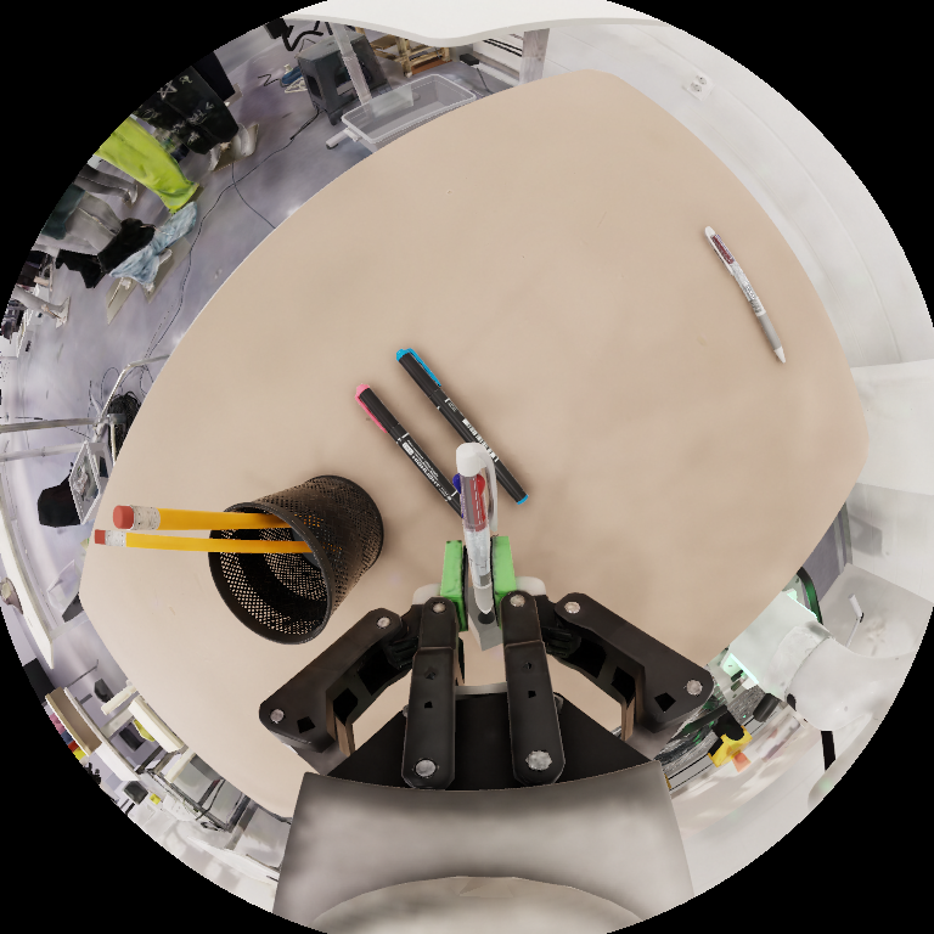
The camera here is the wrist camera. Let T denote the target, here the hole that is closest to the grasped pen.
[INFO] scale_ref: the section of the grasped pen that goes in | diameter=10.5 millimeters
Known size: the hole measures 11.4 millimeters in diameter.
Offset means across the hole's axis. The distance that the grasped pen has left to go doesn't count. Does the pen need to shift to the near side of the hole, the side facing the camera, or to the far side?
near

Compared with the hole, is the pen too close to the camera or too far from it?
Too far

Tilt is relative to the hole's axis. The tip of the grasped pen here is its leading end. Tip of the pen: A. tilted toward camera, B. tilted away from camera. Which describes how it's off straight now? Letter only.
B

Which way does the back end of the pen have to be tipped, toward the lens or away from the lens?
Away from the lens

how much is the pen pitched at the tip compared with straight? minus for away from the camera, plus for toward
-15°
